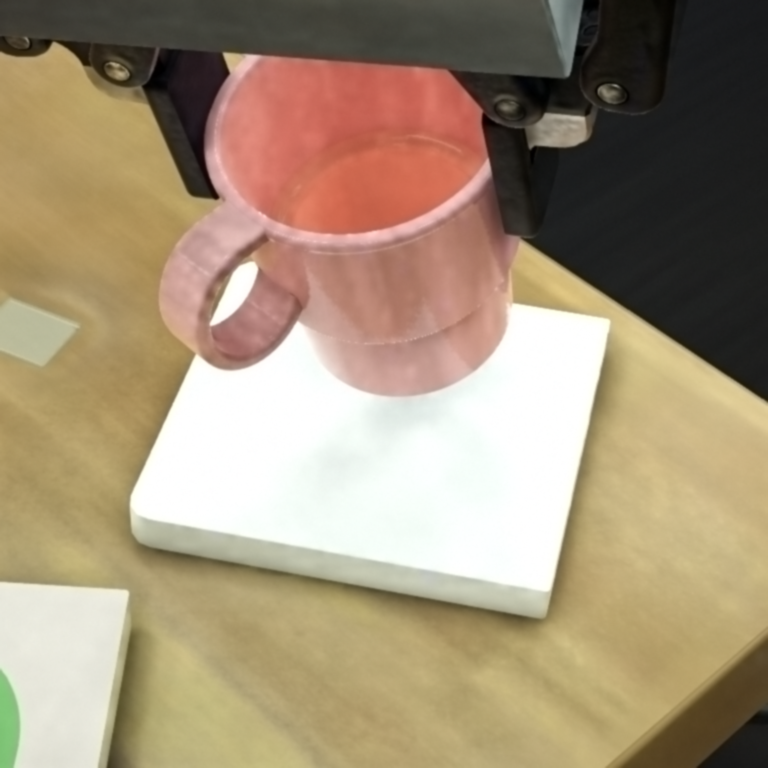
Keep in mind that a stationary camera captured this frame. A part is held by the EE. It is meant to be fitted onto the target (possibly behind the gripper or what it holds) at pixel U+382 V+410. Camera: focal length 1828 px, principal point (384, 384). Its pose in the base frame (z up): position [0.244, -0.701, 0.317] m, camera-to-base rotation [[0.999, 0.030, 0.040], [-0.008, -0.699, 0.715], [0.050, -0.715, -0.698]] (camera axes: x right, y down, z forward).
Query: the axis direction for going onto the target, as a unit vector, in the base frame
[0.00, 0.00, -1.00]

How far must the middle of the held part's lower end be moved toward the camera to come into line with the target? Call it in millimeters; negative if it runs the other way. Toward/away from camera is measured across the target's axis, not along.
0.3

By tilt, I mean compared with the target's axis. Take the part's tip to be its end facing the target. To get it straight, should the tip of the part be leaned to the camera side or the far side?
Lean it 13.3° to the camera side.

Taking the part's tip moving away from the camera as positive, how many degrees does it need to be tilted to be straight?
-13.3°

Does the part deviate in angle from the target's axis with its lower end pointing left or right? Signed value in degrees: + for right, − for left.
11.3

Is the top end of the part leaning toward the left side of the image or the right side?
Left side

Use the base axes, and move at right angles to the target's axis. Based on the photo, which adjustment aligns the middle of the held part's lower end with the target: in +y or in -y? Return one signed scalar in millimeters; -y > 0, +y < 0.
0.0

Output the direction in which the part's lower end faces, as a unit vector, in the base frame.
[0.21, 0.21, -0.95]

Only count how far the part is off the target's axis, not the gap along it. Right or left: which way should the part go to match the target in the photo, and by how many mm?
Left, 4.4 mm

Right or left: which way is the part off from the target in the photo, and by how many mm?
Right, 4.4 mm

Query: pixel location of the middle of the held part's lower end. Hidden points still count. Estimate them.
(408, 311)

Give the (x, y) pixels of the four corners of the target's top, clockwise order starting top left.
(235, 251), (610, 319), (557, 599), (122, 512)

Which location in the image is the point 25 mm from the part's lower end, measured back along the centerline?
(391, 244)

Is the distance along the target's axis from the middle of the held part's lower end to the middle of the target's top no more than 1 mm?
No

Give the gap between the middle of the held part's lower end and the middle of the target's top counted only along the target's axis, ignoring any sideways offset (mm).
31.6

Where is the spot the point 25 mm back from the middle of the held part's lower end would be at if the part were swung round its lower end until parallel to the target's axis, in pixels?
(415, 224)

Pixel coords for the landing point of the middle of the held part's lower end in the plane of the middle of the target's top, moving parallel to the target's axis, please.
(400, 410)
